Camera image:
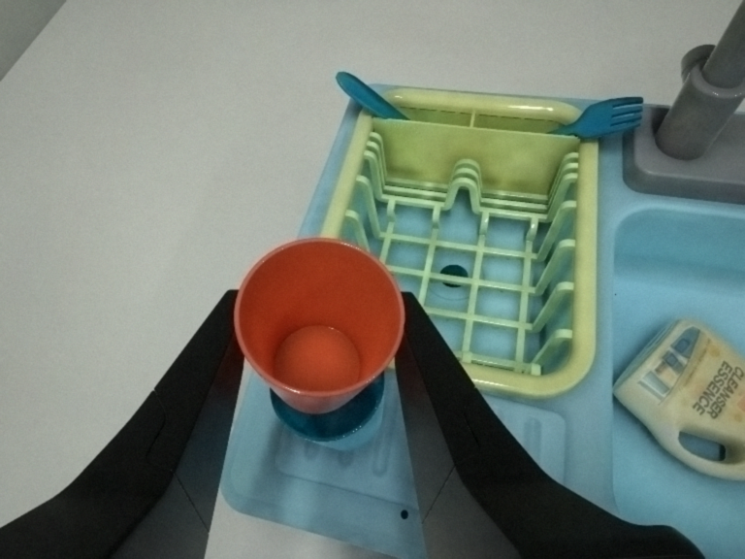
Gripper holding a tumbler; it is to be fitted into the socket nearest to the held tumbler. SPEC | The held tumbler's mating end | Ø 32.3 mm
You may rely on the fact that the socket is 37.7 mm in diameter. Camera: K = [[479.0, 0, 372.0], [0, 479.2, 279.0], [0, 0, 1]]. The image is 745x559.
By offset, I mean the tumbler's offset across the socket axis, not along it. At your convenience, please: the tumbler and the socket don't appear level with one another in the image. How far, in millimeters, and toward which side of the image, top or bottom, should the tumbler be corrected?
Toward the bottom, 2.3 mm
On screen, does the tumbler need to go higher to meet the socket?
No
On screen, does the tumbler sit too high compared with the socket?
Yes
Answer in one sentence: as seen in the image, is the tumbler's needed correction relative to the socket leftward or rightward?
Its needed correction is rightward.
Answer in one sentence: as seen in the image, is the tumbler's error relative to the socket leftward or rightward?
Its error is leftward.
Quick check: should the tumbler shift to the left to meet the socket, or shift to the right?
It should shift to the right.
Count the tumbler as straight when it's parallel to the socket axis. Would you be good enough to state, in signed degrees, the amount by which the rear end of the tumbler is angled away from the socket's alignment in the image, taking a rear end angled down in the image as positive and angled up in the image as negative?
+3°
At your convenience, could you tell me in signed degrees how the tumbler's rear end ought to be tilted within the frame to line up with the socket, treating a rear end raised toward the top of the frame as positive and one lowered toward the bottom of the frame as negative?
+3°
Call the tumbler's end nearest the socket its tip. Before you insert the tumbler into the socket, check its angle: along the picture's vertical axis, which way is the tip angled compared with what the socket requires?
Up
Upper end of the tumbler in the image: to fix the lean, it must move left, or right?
left
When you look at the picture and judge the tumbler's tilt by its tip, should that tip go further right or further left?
The tip should go further right.
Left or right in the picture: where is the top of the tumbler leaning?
Right
